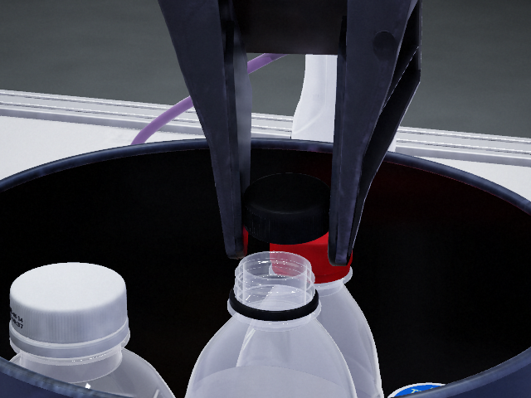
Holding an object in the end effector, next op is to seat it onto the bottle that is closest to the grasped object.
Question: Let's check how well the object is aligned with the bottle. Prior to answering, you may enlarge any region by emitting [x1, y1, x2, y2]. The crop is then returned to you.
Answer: [220, 140, 380, 300]
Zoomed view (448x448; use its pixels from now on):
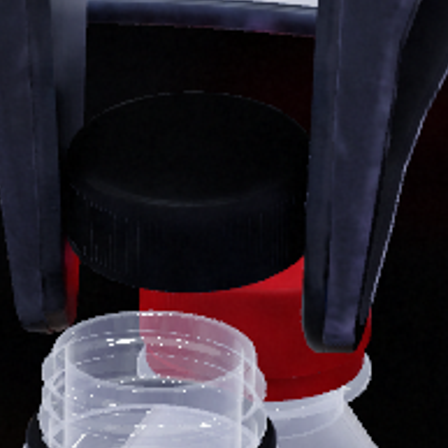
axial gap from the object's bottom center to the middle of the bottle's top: 15.2 mm
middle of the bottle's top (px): (154, 349)
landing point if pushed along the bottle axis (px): (189, 344)
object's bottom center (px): (191, 229)

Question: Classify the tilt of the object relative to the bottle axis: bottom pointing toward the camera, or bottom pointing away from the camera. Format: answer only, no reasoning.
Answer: away

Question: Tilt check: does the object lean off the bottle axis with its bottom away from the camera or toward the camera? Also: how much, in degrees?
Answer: away, 8°
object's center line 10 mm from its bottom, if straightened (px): (193, 152)
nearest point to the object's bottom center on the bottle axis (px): (156, 234)

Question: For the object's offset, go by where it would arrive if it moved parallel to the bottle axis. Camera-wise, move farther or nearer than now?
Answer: Nearer
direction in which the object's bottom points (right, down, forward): [0.03, 0.87, 0.49]

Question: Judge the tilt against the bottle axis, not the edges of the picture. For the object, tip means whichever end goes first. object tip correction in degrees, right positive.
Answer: -2

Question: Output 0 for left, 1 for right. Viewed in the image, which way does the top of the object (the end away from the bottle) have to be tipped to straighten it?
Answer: 1
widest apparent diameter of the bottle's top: 203 px
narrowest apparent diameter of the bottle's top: 83 px
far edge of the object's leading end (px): (191, 168)
